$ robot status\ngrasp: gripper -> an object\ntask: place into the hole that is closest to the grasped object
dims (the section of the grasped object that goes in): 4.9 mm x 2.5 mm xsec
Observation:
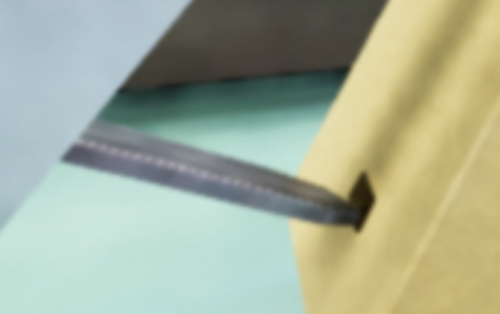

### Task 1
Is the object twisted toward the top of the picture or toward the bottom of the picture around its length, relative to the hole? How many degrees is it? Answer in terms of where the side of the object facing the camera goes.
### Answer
Down, 1°

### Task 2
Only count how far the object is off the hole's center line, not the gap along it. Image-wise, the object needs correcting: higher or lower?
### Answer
Higher

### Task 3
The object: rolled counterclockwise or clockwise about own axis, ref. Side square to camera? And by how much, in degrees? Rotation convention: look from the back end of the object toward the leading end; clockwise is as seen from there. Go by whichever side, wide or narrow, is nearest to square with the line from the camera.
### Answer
Clockwise, 29°
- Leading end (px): [356, 216]
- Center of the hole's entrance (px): [360, 201]
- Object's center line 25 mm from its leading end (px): [110, 150]
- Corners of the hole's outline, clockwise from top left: [363, 167], [376, 201], [357, 237], [345, 200]
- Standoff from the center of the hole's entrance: 0.0 mm
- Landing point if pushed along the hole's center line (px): [357, 216]
